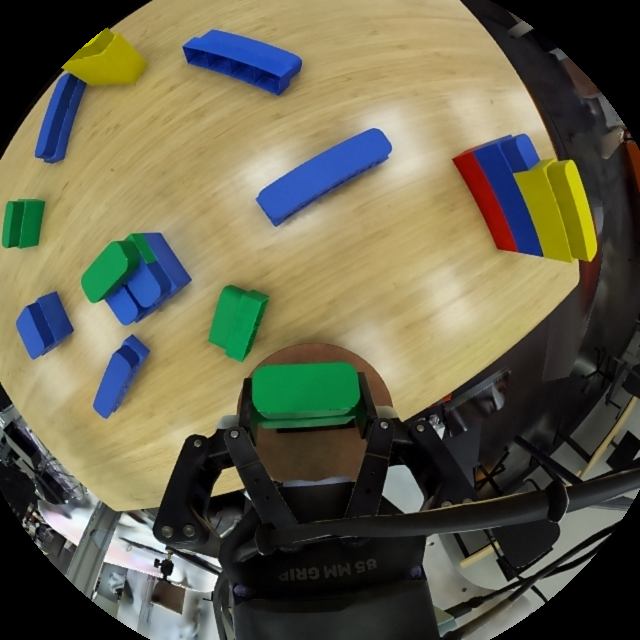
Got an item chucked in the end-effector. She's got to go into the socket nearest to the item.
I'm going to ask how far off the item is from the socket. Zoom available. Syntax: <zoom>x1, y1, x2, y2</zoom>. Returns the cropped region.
<zoom>210, 330, 400, 520</zoom>
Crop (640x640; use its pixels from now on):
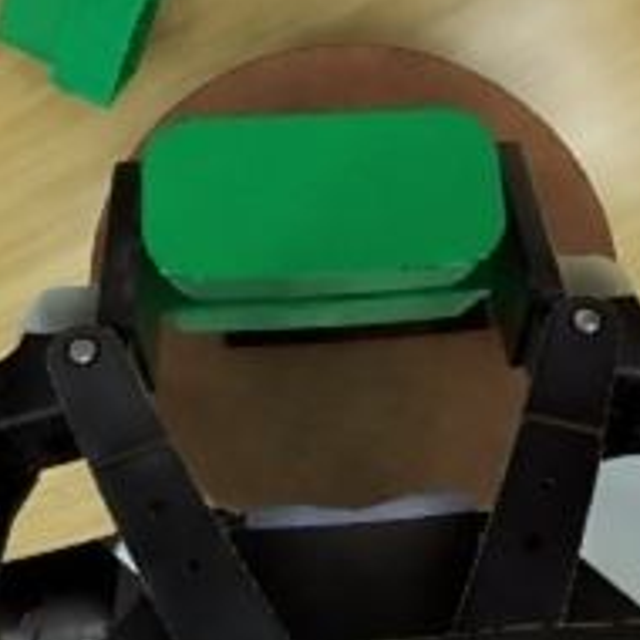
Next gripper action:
Swing the item's rear end 6° farther from the camera, pivoting on its leading end. Move the item 9.8 mm right. Then slide it straight in.
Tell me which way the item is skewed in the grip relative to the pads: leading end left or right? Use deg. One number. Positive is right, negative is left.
0
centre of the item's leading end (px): (316, 260)
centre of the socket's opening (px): (358, 271)
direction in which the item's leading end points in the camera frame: [-0.08, 0.52, 0.85]
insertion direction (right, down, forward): [-0.06, 0.61, 0.79]
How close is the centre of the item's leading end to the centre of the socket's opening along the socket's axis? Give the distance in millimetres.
Unclear from this far: probably 0 to 20 mm. A closer look would help.
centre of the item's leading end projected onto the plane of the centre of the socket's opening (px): (316, 267)
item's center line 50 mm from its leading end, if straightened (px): (318, 175)
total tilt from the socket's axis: 6°
